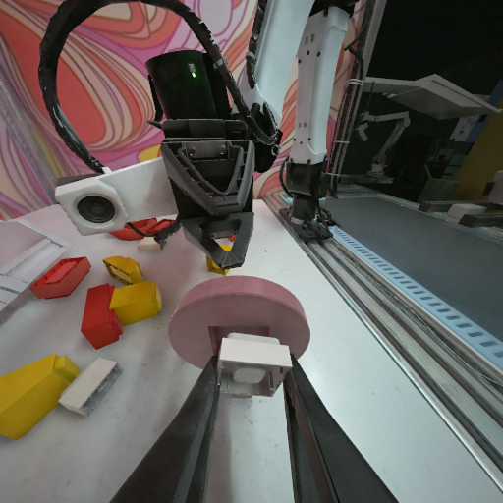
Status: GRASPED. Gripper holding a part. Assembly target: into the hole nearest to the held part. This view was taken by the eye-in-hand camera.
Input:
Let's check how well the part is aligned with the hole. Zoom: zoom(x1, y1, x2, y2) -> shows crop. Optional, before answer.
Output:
zoom(160, 270, 310, 420)
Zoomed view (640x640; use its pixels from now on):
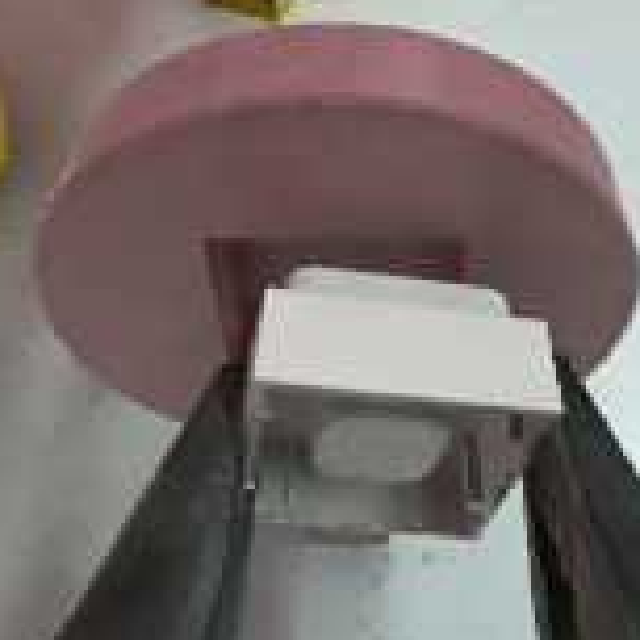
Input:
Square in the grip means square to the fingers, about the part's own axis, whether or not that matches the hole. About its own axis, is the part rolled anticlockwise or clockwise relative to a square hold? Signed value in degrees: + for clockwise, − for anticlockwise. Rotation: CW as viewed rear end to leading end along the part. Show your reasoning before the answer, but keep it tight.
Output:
Across its leading end, its midline runs from x=272, y=326 to x=482, y=350
Square in the fingers, that would run from x=271, y=339 to x=486, y=338
So it's rolled about 12° clockwise
So: 12
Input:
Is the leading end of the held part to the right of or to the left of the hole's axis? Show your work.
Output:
Leading end at x=379, y=338, hole at x=337, y=313
Gap along the axis ≈ 5.7 mm
Pushed straight in, it lands at x=379, y=295
Its miss has a component of 41.0 px to the right
Scale that way ≈ 7.45 px/mm
Offset = 41.0 / 7.45 = 5.5 mm
So: right
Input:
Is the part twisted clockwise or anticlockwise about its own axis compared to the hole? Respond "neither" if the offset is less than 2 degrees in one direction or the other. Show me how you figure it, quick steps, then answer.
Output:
Across its leading end, its midline runs from x=272, y=326 to x=482, y=350
Matched to the hole, that would run from x=271, y=339 to x=486, y=338
So it's rolled about 12° clockwise
So: clockwise
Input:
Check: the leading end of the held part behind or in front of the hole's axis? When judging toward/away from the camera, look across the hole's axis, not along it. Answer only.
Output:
in front
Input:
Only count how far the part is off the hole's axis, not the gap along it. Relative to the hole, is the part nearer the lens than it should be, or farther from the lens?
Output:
Nearer
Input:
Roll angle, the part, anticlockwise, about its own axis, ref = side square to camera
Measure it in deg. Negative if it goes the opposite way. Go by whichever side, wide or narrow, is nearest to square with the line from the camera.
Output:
-12
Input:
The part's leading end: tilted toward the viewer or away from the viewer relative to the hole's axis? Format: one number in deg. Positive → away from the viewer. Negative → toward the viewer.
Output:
1
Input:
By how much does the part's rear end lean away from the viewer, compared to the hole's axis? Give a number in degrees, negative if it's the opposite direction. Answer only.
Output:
-1
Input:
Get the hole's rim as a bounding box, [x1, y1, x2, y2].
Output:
[202, 237, 466, 377]
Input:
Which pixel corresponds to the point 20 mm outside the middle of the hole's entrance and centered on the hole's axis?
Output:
x=327, y=488
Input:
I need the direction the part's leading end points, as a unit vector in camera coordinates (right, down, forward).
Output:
[-0.01, -0.52, 0.86]
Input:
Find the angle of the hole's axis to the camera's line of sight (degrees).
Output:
60
